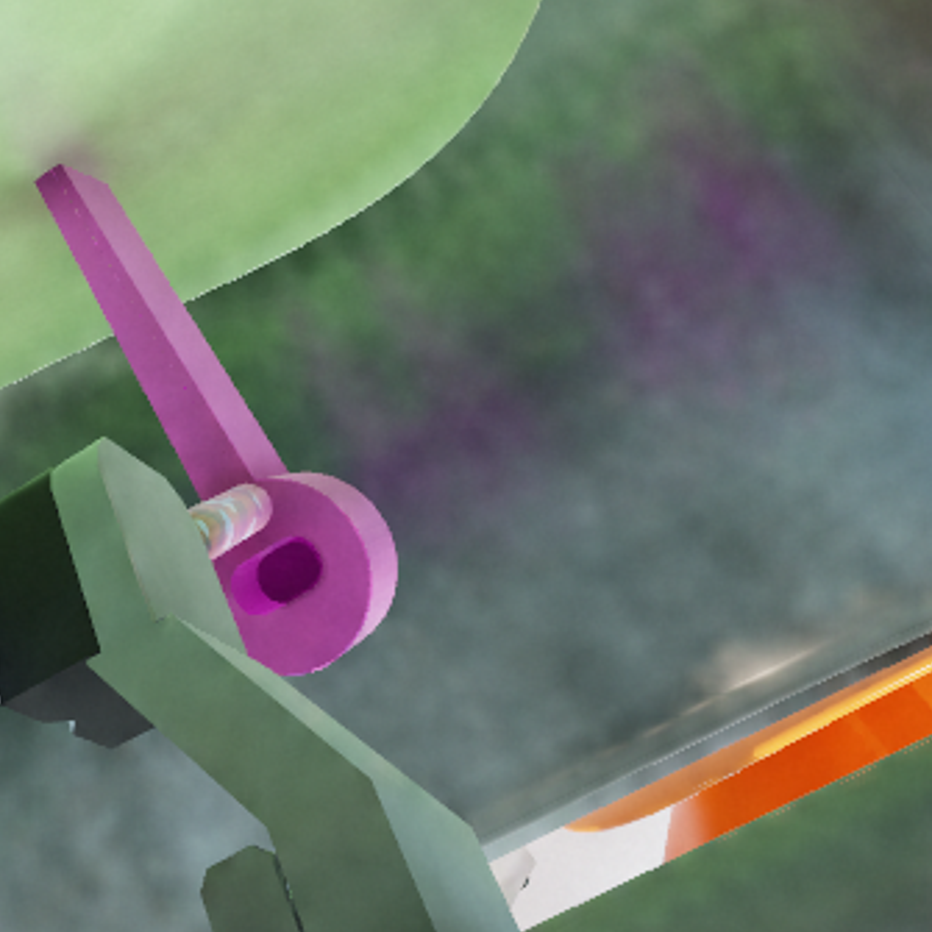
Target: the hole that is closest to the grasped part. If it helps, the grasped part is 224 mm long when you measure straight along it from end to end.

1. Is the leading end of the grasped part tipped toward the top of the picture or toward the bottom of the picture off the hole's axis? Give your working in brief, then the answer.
Leading end at [231, 518]
10 mm back along its center line: [216, 526]
If it were straight, that would be at [213, 522]
The difference has a component of 4.0 px toward the bottom of the picture
At about 7.2 px/mm, that's 4.0 / 7.2 = 0.6 mm
Its tail end leans asin(0.6 / 10) = 3° that way, so its leading end points toward the top of the picture
Answer: up

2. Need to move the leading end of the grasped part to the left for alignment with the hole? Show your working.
Leading end at [231, 518], hole at [276, 575]
Gap along the axis ≈ 1.3 mm
Pushed straight in, it lands at [233, 517]
Its miss has a component of 40.5 px to the left
Scale that way ≈ 6.51 px/mm
Offset = 40.5 / 6.51 = 6.2 mm
Answer: no

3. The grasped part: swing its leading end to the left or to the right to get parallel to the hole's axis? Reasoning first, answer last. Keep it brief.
Leading end at [231, 518]
10 mm back along its center line: [216, 526]
If it were straight, that would be at [213, 522]
The difference has a component of 2.5 px to the right
At about 6.7 px/mm, that's 2.5 / 6.7 = 0.4 mm
Its tail end leans asin(0.4 / 10) = 2° that way, so its leading end points to the left
Answer: right

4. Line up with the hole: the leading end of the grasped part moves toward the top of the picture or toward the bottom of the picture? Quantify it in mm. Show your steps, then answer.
Leading end at [231, 518], hole at [276, 575]
Gap along the axis ≈ 1.3 mm
Pushed straight in, it lands at [233, 517]
Its miss has a component of 57.0 px toward the top of the picture
Scale that way ≈ 6.94 px/mm
Offset = 57.0 / 6.94 = 8.2 mm
Answer: down, 8.2 mm
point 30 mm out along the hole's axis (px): [222, 598]
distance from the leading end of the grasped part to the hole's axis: 10.3 mm
